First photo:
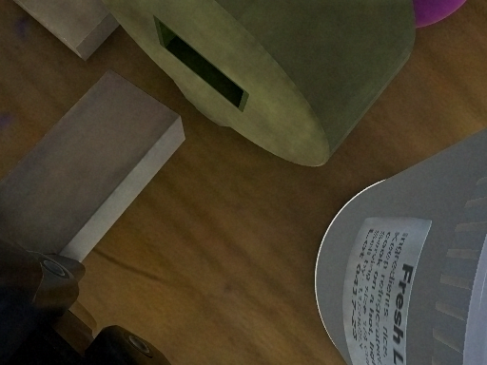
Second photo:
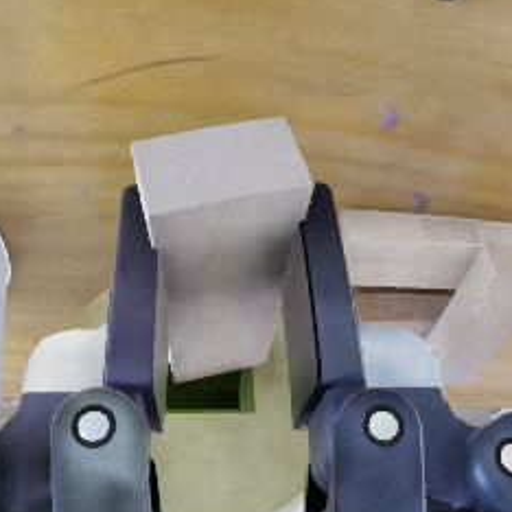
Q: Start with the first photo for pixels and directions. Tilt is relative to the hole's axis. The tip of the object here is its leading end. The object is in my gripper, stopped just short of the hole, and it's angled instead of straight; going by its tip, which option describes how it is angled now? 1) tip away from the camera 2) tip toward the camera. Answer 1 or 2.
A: 1
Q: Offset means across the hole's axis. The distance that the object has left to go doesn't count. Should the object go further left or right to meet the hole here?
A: right
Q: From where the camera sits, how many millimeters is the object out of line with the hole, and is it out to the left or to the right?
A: 4.1 mm, to the left
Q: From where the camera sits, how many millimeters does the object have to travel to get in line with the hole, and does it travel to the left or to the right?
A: 4.1 mm, to the right
